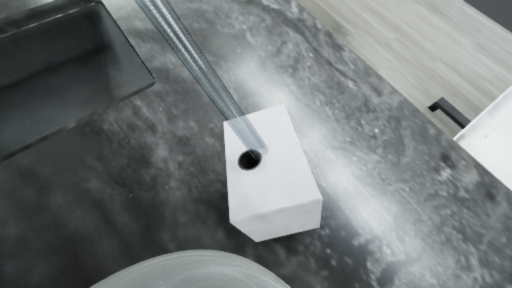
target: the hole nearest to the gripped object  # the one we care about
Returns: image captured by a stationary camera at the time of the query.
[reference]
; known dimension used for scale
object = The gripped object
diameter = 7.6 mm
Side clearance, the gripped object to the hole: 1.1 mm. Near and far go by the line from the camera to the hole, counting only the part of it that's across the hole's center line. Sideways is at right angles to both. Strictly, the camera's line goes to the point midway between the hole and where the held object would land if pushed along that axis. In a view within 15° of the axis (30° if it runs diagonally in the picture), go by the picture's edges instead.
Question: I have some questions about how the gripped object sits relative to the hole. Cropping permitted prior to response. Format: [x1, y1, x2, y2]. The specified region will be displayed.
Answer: [210, 90, 310, 190]
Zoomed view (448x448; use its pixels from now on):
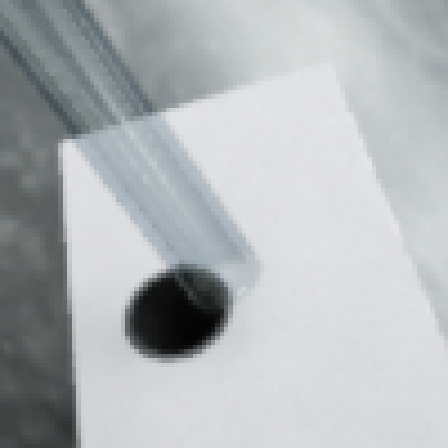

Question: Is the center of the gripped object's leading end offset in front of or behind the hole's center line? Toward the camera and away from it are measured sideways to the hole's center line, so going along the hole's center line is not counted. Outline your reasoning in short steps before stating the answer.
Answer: Leading end at (229, 283), hole at (177, 311)
Gap along the axis ≈ 3.8 mm
Pushed straight in, it lands at (237, 304)
Its miss has a component of 18.4 px toward the viewer
Scale that way ≈ 8.02 px/mm
Offset = 18.4 / 8.02 = 2.3 mm
=> In front

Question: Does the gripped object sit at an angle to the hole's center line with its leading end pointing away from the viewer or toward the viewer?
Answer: Toward

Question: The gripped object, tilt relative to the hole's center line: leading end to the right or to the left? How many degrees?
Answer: Right, 10°

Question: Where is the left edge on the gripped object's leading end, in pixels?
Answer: (196, 304)

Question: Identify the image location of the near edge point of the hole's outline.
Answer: (193, 348)

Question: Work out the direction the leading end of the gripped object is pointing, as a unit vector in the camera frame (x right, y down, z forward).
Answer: [0.50, 0.71, 0.49]

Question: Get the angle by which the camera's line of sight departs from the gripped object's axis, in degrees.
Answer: 57°

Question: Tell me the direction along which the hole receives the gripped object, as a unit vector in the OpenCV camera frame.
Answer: [0.24, 0.59, 0.77]

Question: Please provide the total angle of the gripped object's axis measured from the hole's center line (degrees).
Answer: 23°

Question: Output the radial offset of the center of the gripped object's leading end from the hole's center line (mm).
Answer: 6.3 mm
